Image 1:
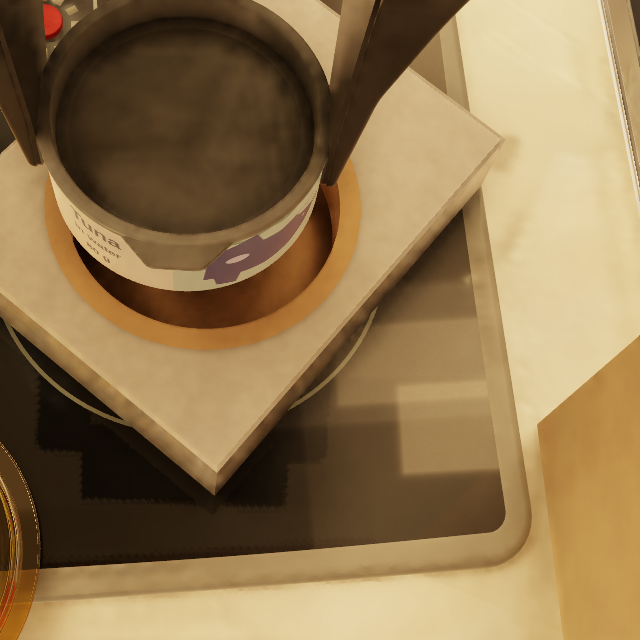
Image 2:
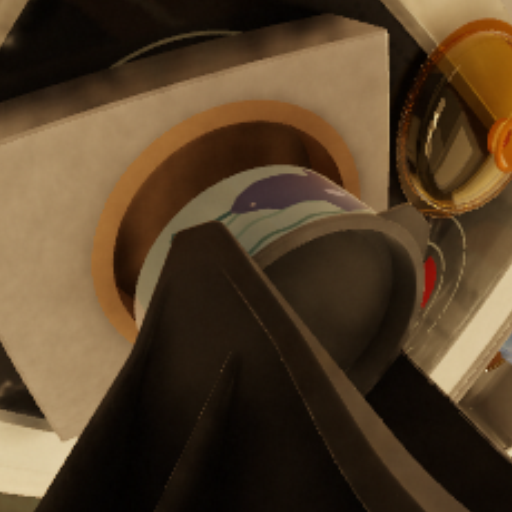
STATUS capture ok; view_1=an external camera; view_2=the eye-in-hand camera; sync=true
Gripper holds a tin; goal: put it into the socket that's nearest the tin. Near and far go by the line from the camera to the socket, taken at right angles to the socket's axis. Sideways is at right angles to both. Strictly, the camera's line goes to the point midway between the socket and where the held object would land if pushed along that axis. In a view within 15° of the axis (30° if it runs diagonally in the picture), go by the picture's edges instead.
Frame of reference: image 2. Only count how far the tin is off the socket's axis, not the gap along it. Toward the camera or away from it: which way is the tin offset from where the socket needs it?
Away

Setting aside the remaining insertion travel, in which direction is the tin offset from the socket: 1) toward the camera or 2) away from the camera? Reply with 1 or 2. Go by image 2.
2

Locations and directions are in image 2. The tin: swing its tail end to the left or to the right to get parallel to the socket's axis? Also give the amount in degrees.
left, 1 deg
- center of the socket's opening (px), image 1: (205,200)
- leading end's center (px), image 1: (187,167)
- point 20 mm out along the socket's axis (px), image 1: (206,163)
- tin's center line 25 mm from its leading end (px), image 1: (186,117)
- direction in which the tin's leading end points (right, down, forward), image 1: [-0.10, 0.32, 0.94]
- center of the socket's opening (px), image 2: (239,245)
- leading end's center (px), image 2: (254,282)
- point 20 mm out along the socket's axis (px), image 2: (277,286)
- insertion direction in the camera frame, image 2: [-0.45, -0.43, 0.78]
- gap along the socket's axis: 8.4 mm
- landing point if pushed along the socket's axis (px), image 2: (240,265)
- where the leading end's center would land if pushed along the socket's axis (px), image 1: (187,182)
